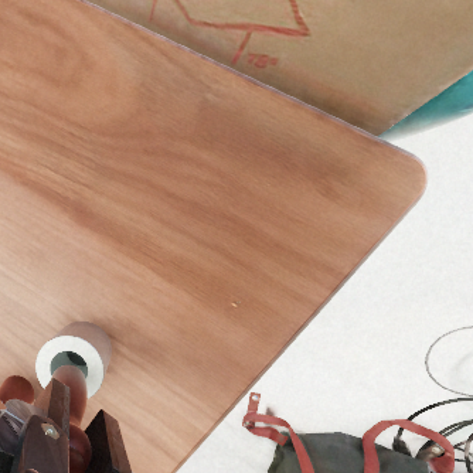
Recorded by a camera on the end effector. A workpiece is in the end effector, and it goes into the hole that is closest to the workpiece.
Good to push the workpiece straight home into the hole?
Not yet. Swing the workpiece's back end 11° left, pivoting on its leading end. Move the workpiece 5 mm toward the top of the picture. Then slide it straight in.
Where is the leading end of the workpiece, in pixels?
(68,380)
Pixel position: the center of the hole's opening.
(68,369)
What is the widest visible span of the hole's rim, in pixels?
40 px
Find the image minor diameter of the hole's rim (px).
36 px
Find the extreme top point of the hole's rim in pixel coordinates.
(68,350)
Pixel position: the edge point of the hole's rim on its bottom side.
(68,388)
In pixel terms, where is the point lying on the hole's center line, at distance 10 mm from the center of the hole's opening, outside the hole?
(64,376)
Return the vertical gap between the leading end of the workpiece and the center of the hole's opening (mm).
3 mm
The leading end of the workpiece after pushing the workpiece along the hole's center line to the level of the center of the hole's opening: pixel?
(69,379)
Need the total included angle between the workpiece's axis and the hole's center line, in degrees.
11°
